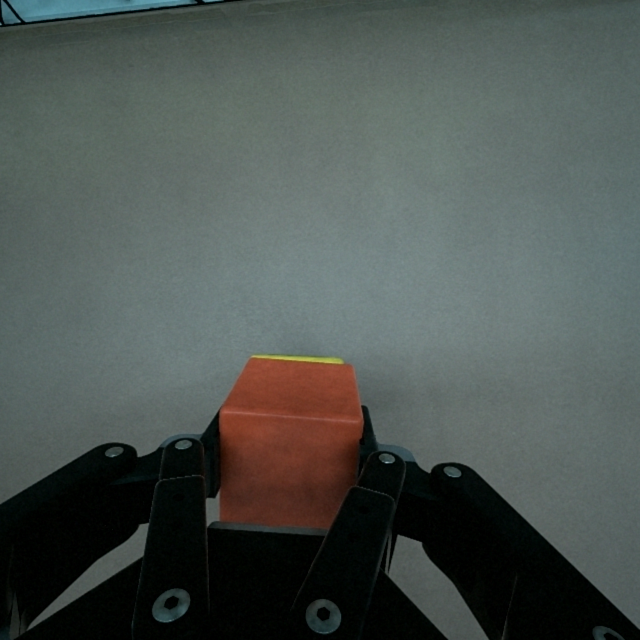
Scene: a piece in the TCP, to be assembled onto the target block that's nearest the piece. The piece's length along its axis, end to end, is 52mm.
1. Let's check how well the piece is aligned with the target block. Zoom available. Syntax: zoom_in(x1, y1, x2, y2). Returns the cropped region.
zoom_in(200, 380, 410, 590)
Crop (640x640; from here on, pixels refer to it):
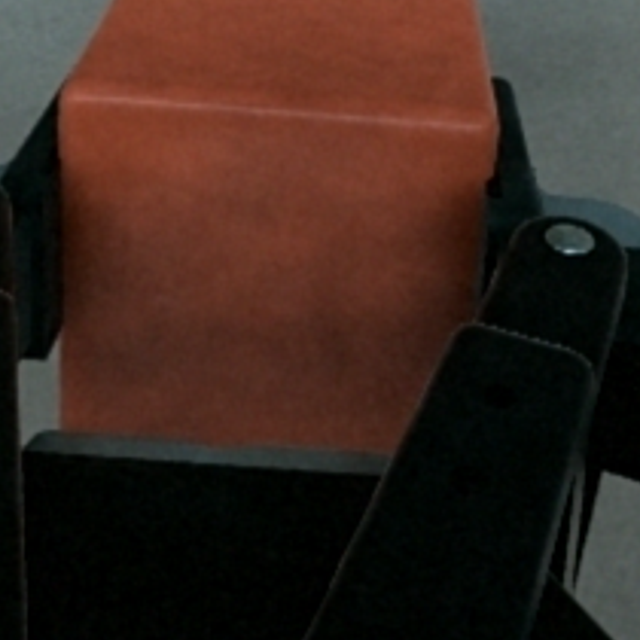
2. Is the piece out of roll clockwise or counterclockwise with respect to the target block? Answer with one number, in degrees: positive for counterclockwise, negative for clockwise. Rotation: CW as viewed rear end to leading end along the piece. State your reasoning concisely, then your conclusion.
Across its leading end, its midline runs from (147, 72) to (453, 95)
Matched to the target block, that would run from (147, 77) to (454, 90)
So it's rolled about 2° clockwise
Final answer: -2
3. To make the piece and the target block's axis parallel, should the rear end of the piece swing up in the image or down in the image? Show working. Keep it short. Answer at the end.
Leading end at (300, 84)
50 mm back along its center line: (268, 288)
If it were straight, that would be at (282, 147)
The difference has a component of 148.0 px down in the image
At about 8.72 px/mm, that's 148.0 / 8.72 = 17.0 mm
Its rear end leans asin(17.0 / 50) = 20° that way, so its leading end points up in the image
Final answer: Up
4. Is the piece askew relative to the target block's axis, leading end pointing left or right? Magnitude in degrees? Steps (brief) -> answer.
Leading end at (300, 84)
50 mm back along its center line: (268, 288)
If it were straight, that would be at (282, 147)
The difference has a component of 14.4 px left
At about 8.49 px/mm, that's 14.4 / 8.49 = 1.7 mm
Its rear end leans asin(1.7 / 50) = 2° that way, so its leading end points right
Final answer: Right, 2 deg
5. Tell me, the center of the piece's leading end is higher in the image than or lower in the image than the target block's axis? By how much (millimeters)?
Lower, 0.5 mm
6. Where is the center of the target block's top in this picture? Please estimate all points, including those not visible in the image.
(289, 69)
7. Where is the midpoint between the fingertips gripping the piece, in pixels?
(293, 124)
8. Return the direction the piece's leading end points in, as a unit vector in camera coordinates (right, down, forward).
[0.02, -0.25, 0.97]
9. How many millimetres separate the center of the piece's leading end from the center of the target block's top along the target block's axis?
Unclear from nearly end-on: probably 0 to 17 mm. A side view would settle it.
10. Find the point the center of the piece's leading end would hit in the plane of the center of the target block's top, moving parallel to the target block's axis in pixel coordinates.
(303, 72)
